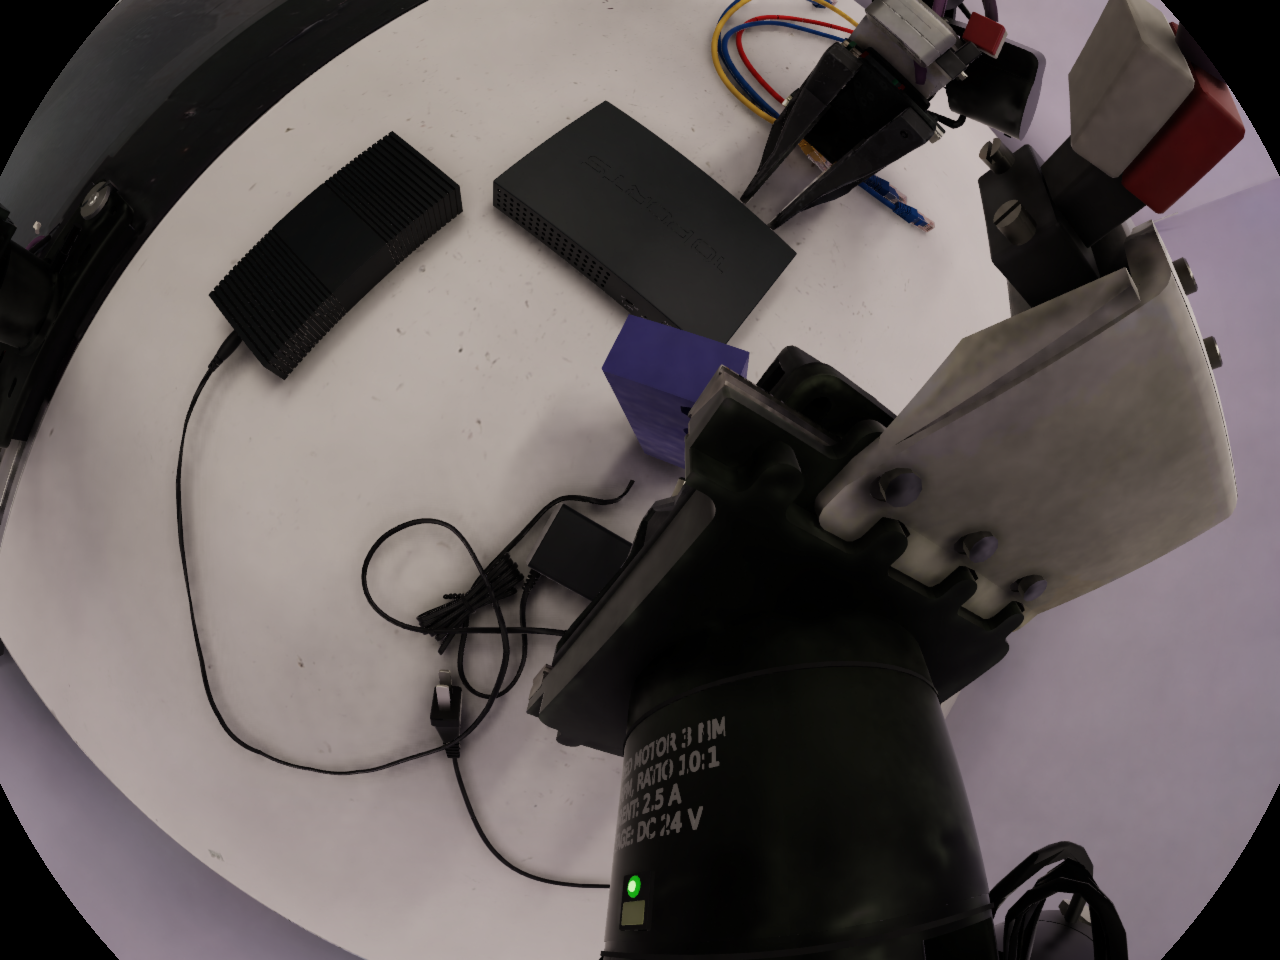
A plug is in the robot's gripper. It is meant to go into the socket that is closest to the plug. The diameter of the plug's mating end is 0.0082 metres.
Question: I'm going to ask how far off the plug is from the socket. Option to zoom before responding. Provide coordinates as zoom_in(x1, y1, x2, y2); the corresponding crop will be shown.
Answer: zoom_in(660, 400, 760, 500)
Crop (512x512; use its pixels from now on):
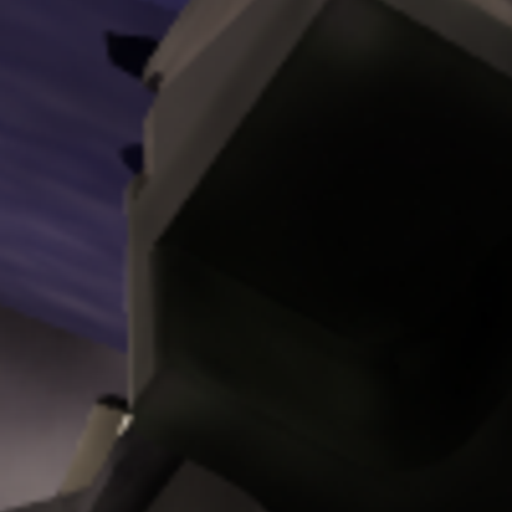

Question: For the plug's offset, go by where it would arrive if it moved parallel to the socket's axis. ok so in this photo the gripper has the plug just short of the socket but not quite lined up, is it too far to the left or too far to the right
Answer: too far to the right

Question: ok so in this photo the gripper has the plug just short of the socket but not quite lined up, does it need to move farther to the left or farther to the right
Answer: farther to the left

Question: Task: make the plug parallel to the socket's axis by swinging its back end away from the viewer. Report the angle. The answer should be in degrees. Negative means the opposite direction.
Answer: 2

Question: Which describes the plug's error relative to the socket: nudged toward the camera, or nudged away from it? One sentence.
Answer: It's nudged away from the camera.

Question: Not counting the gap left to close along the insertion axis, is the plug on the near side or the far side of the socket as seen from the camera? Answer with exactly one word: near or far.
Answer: far

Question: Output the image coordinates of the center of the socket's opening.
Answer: [189, 181]

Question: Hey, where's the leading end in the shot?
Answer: [131, 407]

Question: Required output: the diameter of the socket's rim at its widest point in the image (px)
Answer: 153 px

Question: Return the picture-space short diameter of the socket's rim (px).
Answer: 42 px

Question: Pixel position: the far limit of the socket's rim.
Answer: [182, 200]

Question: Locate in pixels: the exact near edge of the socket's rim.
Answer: [197, 160]

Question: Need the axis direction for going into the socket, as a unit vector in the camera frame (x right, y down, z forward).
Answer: [0.40, -0.90, 0.15]

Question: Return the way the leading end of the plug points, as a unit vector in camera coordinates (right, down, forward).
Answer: [0.39, -0.90, 0.18]

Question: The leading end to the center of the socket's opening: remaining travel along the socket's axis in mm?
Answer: 17.8 mm

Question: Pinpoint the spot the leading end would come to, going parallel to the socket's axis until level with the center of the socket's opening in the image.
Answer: [217, 204]
